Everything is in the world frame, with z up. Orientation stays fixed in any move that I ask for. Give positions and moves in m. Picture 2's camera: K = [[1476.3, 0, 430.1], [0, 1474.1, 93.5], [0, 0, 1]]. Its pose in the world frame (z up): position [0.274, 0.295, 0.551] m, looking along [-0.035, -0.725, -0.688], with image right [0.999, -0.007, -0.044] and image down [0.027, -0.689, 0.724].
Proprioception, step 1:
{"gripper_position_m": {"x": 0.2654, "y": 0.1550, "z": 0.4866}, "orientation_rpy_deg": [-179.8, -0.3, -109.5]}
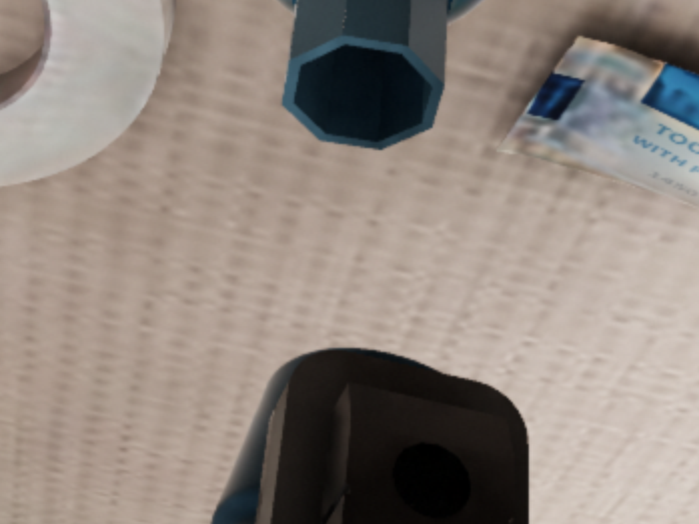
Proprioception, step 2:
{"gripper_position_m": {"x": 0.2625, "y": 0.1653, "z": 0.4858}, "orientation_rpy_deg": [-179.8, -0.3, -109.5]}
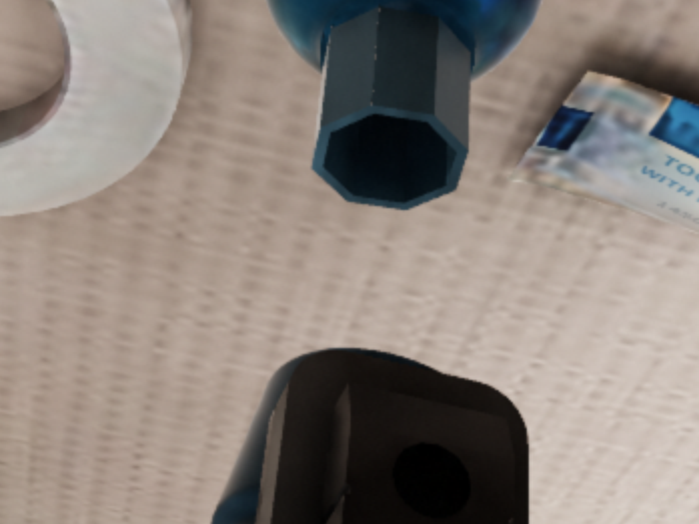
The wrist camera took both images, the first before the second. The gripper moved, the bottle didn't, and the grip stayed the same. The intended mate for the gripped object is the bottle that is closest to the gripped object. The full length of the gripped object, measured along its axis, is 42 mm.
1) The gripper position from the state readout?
{"x": 0.2625, "y": 0.1653, "z": 0.4858}
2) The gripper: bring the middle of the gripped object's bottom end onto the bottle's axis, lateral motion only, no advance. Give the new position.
{"x": 0.2608, "y": 0.1632, "z": 0.4858}
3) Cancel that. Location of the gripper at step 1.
{"x": 0.2654, "y": 0.1550, "z": 0.4866}
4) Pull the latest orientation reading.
[-179.8, -0.3, -109.5]
